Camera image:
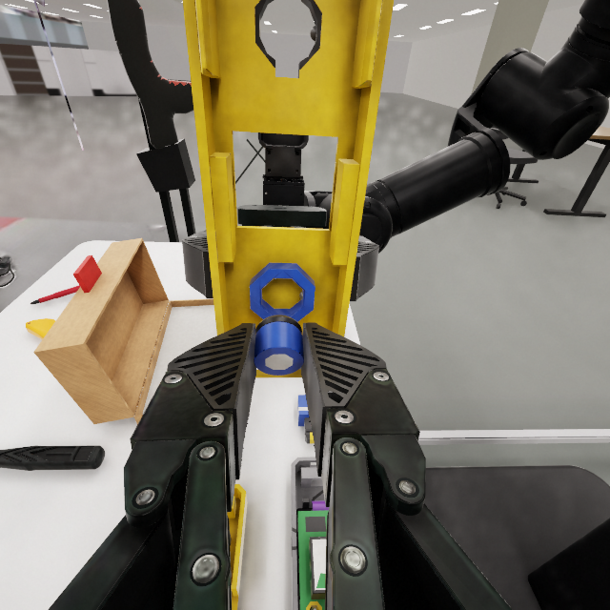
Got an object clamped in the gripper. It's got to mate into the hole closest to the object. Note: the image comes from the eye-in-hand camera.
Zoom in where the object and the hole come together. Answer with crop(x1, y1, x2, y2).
crop(190, 230, 310, 350)
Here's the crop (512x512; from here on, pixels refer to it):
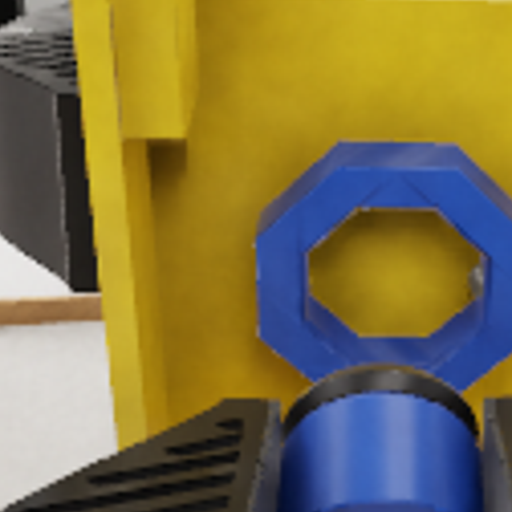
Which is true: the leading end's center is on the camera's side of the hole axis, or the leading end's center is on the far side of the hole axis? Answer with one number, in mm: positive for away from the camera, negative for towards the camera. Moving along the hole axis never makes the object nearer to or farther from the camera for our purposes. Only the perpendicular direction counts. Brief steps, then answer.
Leading end at (380, 419), hole at (394, 292)
Gap along the axis ≈ 29.5 mm
Pushed straight in, it lands at (379, 289)
Its miss has a component of 4.1 px towards the camera
Scale that way ≈ 6.62 px/mm
Offset = 4.1 / 6.62 = 0.6 mm
=> -0.6
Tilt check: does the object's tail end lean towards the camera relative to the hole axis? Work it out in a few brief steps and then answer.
If it were straight, the object would be seen about 35° from end-on
It's seen about 50° from end-on
Its tail end leans 50 - 35 = 15° away from the camera, so its leading end points towards the camera
=> no
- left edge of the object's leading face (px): (286, 421)
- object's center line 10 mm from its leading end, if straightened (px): (380, 474)
